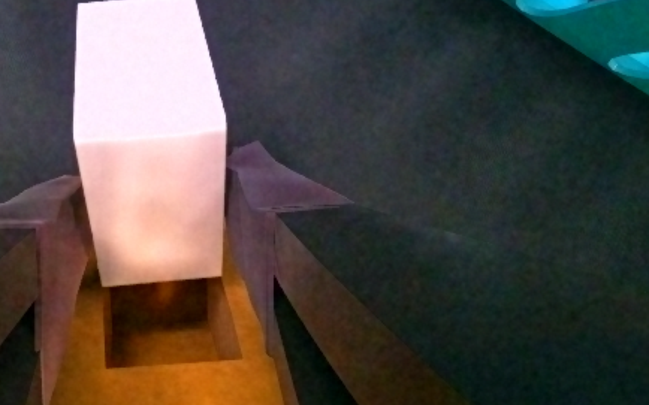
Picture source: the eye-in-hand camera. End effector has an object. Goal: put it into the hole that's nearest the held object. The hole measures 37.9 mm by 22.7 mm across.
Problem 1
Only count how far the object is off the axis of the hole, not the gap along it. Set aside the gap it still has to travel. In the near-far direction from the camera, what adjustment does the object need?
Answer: Move it nearer the camera.

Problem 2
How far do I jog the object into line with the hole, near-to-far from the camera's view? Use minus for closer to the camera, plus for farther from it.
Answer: -11.9 mm

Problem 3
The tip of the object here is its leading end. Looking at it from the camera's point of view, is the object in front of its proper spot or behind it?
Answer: behind

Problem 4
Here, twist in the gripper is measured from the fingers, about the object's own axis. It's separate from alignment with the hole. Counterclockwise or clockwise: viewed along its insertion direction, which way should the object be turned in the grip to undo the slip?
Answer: It should be turned clockwise in the grip.

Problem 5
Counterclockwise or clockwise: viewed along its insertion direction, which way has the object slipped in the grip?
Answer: It has slipped counterclockwise in the grip.

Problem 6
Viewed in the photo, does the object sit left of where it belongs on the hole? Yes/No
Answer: Yes

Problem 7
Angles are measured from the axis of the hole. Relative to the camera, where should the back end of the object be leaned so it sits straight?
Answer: Away from the camera
